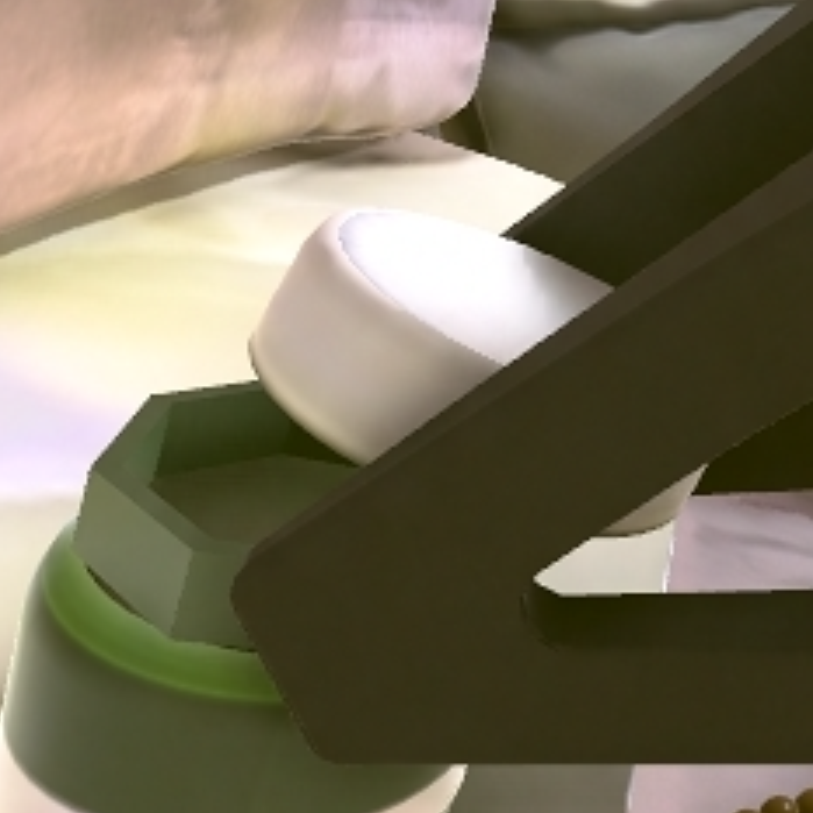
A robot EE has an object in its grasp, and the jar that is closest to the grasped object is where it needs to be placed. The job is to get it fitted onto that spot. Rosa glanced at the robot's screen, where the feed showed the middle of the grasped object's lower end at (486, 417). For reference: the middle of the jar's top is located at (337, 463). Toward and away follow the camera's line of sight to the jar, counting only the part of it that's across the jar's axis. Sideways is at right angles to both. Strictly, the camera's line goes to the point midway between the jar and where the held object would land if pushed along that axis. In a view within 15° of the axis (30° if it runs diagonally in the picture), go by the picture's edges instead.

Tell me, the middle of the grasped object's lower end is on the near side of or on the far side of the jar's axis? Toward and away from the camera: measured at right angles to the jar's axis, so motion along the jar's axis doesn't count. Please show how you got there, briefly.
Bottom at (486, 417), jar at (337, 463)
Gap along the axis ≈ 3.7 mm
Pushed straight on, it lands at (473, 460)
Its miss has a component of 24.5 px to the far side
Scale that way ≈ 6.92 px/mm
Offset = 24.5 / 6.92 = 3.5 mm
Final answer: far side

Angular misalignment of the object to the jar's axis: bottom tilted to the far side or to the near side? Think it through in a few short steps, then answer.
If it were straight, the object would be seen about 64° from end-on
It's seen about 67° from end-on
Its top leans 67 - 64 = 3° to the far side, so its bottom points to the near side
Final answer: near side

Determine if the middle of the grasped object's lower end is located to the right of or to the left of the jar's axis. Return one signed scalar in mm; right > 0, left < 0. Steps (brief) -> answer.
Bottom at (486, 417), jar at (337, 463)
Gap along the axis ≈ 3.7 mm
Pushed straight on, it lands at (473, 460)
Its miss has a component of 129.6 px right
Scale that way ≈ 15.36 px/mm
Offset = 129.6 / 15.36 = 8.4 mm
Final answer: 8.4
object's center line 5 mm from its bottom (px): (517, 360)
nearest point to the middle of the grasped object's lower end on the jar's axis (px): (351, 416)
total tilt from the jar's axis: 10 deg
